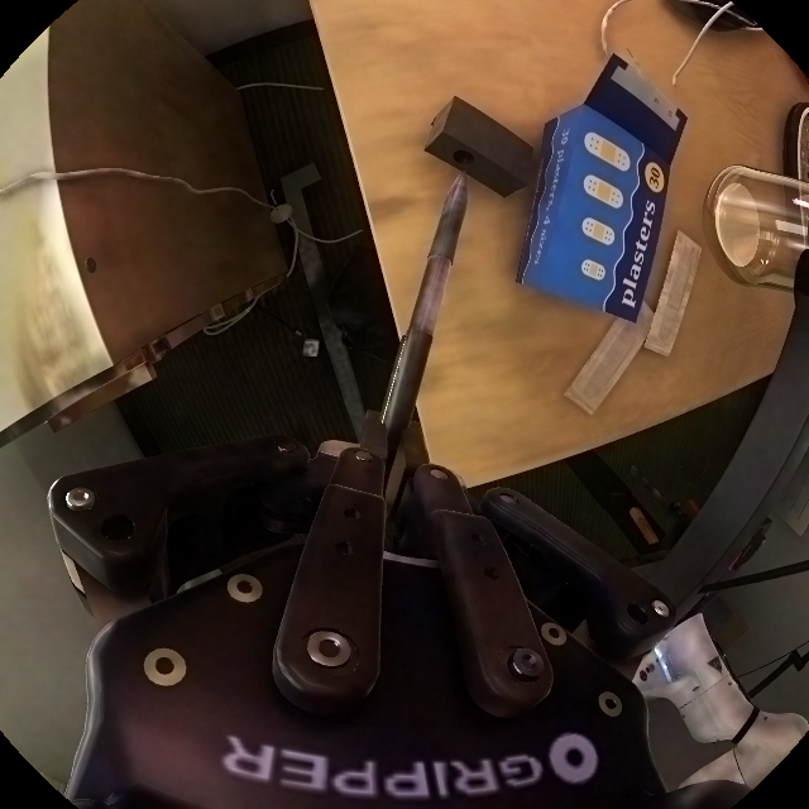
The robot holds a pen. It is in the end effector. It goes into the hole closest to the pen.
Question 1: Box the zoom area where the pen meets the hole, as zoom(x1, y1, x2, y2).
zoom(410, 100, 540, 230)
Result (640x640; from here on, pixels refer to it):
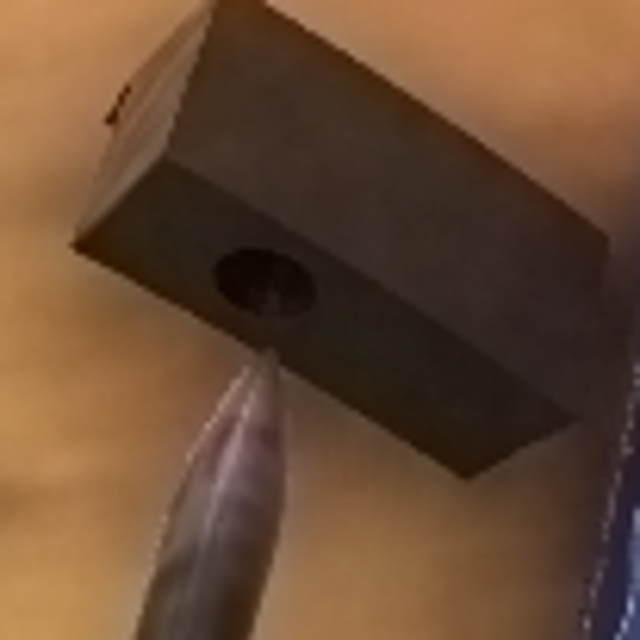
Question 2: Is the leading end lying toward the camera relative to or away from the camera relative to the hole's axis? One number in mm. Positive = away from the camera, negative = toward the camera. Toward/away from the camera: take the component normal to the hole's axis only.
0.1
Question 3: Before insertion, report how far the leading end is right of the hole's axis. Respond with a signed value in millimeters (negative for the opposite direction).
2.2
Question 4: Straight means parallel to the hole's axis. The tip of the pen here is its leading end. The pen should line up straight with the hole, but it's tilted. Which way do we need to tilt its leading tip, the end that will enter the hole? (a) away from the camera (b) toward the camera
b
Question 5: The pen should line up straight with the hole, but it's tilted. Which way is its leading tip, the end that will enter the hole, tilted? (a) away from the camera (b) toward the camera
a
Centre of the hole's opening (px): (265, 283)
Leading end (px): (271, 353)
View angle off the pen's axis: 46°
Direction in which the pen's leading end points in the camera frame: [0.26, -0.96, 0.10]
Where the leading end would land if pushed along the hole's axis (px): (287, 290)
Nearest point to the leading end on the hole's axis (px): (248, 346)
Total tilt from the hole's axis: 3°
